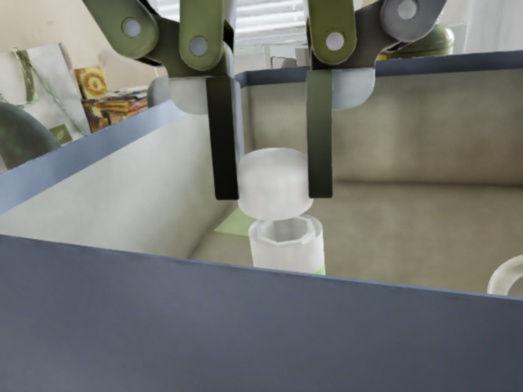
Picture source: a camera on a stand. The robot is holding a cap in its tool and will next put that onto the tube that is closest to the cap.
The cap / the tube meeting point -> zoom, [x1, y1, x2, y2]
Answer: [220, 120, 350, 250]
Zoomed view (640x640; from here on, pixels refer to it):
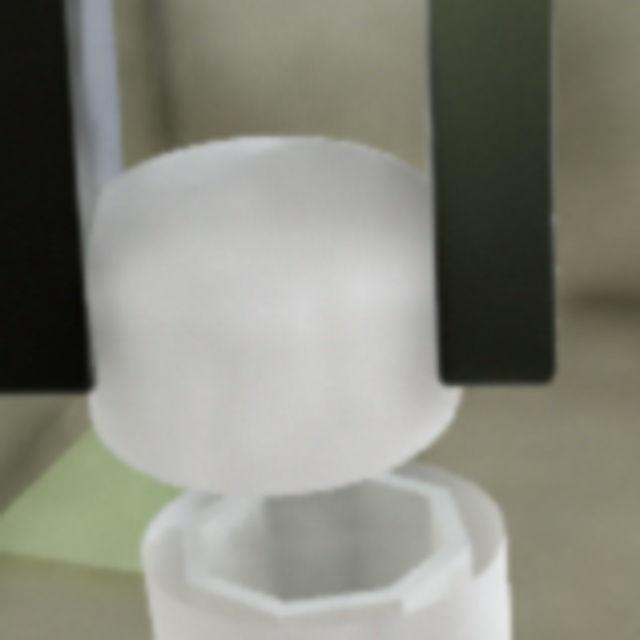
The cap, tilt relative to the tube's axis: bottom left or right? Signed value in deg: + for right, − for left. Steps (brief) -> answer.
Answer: Bottom at [274, 392]
10 mm back along its center line: [262, 263]
If it were straight, that would be at [260, 254]
The difference has a component of 1.6 px right
At about 15.51 px/mm, that's 1.6 / 15.51 = 0.1 mm
Its tail end leans asin(0.1 / 10) = 1° that way, so its bottom points left
Answer: -1
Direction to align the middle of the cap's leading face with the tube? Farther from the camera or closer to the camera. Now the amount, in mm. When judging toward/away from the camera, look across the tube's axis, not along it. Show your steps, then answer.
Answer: Bottom at [274, 392], tube at [321, 534]
Gap along the axis ≈ 7.6 mm
Pushed straight on, it lands at [284, 492]
Its miss has a component of 44.6 px farther from the camera
Scale that way ≈ 7.25 px/mm
Offset = 44.6 / 7.25 = 6.2 mm
Answer: 6.2 mm closer
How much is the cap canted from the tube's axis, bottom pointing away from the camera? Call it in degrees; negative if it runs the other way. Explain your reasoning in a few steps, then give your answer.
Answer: Bottom at [274, 392]
10 mm back along its center line: [262, 263]
If it were straight, that would be at [260, 254]
The difference has a component of 7.7 px closer to the camera
At about 5.64 px/mm, that's 7.7 / 5.64 = 1.4 mm
Its tail end leans asin(1.4 / 10) = 8° that way, so its bottom points farther from the camera
Answer: 8
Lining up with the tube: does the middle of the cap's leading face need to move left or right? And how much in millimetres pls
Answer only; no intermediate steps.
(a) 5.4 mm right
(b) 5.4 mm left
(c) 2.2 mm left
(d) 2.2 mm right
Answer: d
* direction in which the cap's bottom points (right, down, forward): [0.10, 0.84, 0.54]
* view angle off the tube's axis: 60°
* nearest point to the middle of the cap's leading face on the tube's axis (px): [311, 430]
